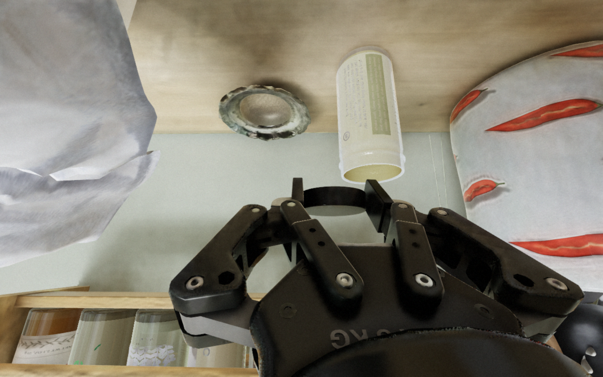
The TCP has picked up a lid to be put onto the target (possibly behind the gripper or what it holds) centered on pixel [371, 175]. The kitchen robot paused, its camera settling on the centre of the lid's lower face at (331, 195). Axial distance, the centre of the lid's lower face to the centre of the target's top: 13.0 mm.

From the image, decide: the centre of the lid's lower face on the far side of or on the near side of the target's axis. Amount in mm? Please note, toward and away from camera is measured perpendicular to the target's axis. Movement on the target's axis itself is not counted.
Far side, 3 mm

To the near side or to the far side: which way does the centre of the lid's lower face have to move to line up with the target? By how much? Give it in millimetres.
Near side, 3 mm

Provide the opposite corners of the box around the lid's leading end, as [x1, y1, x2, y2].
[299, 186, 365, 202]

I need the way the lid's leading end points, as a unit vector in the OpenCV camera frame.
[0.01, -0.96, 0.27]

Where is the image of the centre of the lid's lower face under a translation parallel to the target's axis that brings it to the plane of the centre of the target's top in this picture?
(331, 179)

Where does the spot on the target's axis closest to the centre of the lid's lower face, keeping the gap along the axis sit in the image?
(373, 191)
